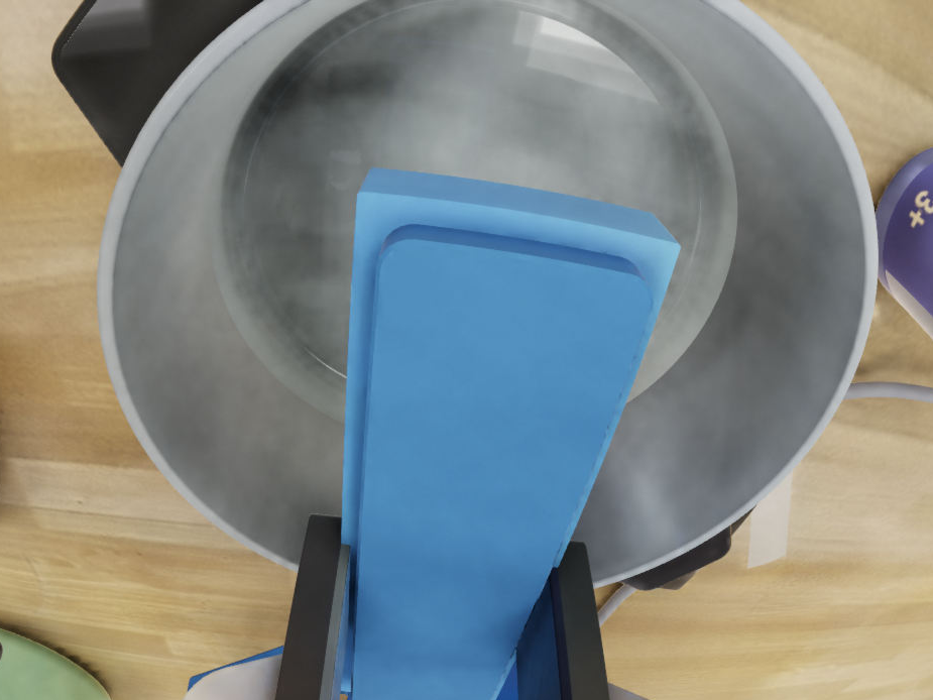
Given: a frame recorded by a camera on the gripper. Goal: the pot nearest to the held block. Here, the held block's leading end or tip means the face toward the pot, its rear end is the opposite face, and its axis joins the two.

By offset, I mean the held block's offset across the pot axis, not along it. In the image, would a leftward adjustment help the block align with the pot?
No
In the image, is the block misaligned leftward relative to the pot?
Yes
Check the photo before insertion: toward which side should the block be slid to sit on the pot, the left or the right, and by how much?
The right, 10.9 mm
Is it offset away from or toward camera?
Away
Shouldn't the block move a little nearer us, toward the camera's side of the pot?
Yes
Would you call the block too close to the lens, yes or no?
No
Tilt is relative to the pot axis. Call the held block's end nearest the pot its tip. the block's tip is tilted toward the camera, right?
no
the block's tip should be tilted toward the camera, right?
yes
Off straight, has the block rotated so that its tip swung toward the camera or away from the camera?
Away from the camera
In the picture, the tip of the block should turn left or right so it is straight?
left
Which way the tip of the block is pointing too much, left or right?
It points too much to the right.
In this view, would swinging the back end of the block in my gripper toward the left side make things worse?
Yes
